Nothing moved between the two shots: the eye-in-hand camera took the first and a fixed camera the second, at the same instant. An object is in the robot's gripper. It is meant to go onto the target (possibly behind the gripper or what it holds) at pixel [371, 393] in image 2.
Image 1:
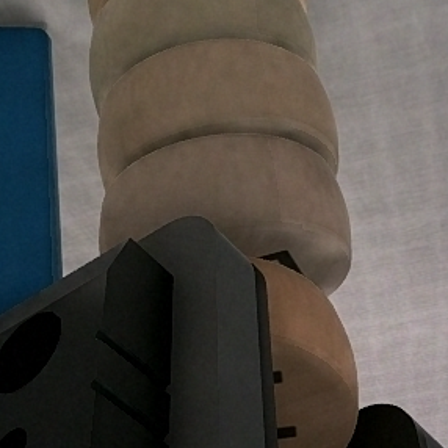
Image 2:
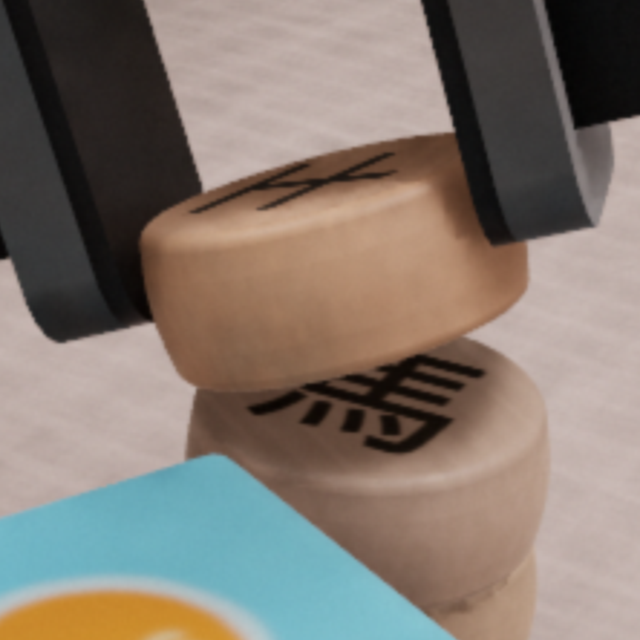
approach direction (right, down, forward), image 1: [-0.12, -0.86, 0.50]
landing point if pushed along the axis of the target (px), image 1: x=208, y=291
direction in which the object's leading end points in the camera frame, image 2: [0.25, 0.94, 0.23]
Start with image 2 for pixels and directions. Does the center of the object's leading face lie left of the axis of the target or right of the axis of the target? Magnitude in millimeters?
left, 1 mm
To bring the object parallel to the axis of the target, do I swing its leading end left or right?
left
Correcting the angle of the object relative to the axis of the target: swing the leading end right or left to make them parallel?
left
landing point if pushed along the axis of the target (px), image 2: x=353, y=406
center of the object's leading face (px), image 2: x=356, y=332
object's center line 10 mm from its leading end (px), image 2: x=317, y=189
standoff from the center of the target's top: 6 mm
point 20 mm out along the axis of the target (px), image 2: x=383, y=121
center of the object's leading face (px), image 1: x=215, y=344
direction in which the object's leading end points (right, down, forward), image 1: [-0.07, -0.62, 0.78]
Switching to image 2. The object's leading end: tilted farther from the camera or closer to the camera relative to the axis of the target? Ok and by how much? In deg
closer, 13°
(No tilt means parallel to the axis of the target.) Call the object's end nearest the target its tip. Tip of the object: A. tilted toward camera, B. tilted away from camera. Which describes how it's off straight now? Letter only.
A
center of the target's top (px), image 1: x=231, y=286
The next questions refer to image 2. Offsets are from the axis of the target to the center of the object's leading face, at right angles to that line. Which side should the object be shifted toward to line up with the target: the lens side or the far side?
the far side
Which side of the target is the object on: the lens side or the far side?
the lens side
